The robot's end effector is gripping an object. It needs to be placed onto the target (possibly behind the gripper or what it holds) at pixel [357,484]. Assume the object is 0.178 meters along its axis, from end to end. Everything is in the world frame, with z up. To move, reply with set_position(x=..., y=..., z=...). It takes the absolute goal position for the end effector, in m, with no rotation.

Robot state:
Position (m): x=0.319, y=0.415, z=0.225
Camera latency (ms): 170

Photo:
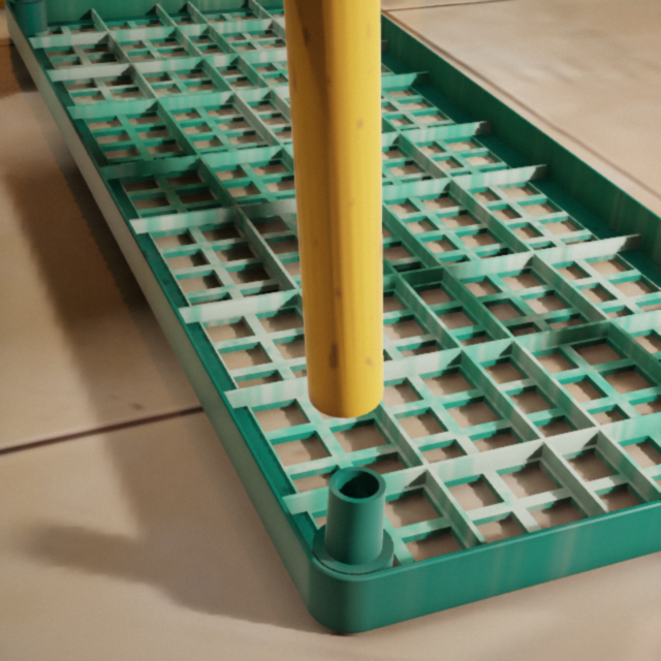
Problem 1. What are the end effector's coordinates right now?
x=0.319, y=0.415, z=0.225

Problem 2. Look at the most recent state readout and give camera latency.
170 ms

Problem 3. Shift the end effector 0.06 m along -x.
set_position(x=0.259, y=0.415, z=0.225)
